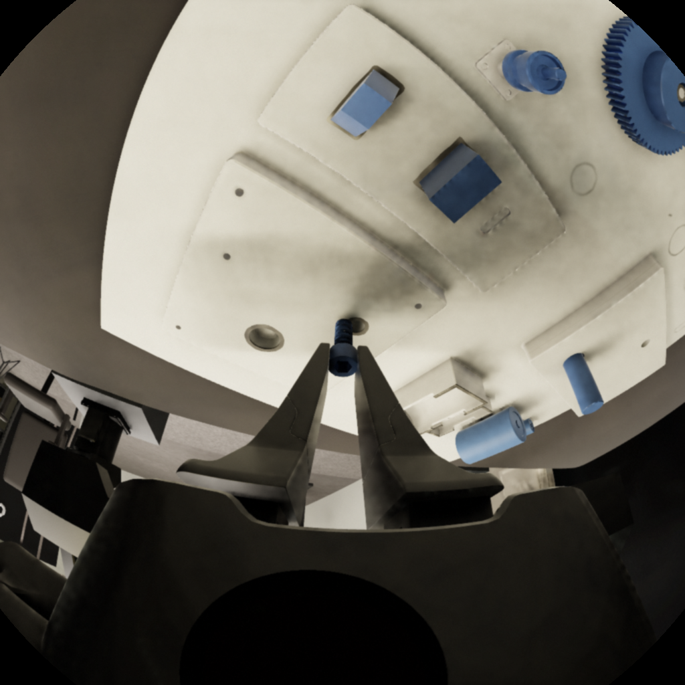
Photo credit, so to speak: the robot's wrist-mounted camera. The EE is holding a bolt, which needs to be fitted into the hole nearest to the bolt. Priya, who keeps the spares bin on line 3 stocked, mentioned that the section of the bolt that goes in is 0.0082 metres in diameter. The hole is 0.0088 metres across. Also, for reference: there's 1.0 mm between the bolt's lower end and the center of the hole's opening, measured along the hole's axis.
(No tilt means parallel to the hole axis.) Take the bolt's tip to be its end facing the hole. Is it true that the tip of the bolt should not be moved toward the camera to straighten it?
No
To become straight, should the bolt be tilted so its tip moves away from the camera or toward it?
It should be tilted so its tip moves toward the camera.
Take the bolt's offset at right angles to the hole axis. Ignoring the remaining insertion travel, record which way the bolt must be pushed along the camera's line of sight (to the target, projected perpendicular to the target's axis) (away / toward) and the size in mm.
Away, 2.3 mm
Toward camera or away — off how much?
2.3 mm toward the camera.
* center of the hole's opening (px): (355, 326)
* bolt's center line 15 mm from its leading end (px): (343, 345)
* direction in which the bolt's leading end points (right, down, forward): [0.02, -0.66, 0.75]
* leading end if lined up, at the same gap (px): (355, 328)
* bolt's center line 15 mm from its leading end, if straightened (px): (342, 348)
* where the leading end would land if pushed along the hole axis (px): (343, 323)
